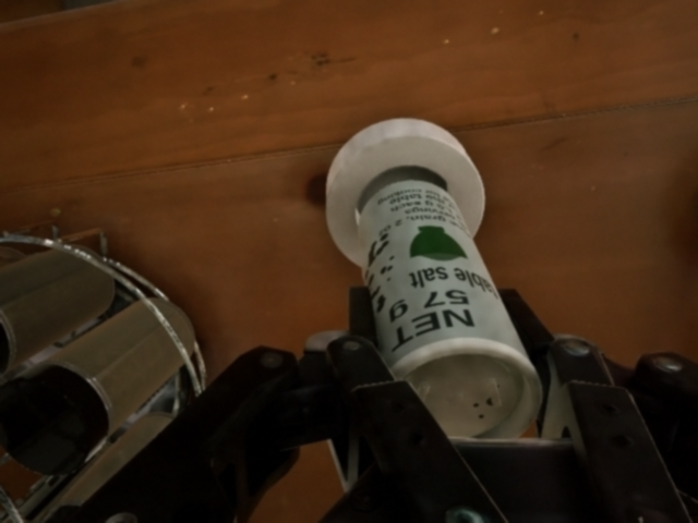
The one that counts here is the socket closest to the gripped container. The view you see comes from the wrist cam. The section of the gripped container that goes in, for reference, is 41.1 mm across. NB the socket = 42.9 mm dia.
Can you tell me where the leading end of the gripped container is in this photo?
(408, 226)

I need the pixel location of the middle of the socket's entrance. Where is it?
(405, 211)

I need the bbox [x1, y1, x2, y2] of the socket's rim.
[355, 165, 454, 253]

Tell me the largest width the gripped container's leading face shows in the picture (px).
102

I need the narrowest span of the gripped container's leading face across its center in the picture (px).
88

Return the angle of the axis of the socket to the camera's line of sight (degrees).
28

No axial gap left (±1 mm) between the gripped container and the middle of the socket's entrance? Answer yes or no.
no

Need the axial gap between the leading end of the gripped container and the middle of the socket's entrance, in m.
0.0158

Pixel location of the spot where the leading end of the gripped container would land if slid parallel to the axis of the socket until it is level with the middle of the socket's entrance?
(403, 208)

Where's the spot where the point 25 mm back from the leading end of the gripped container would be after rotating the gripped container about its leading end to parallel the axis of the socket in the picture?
(417, 259)

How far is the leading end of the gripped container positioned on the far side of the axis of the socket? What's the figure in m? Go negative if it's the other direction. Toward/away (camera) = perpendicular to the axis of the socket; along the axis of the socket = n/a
-0.0018

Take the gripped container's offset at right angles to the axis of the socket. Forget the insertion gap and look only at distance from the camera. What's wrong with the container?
Too close to the camera.
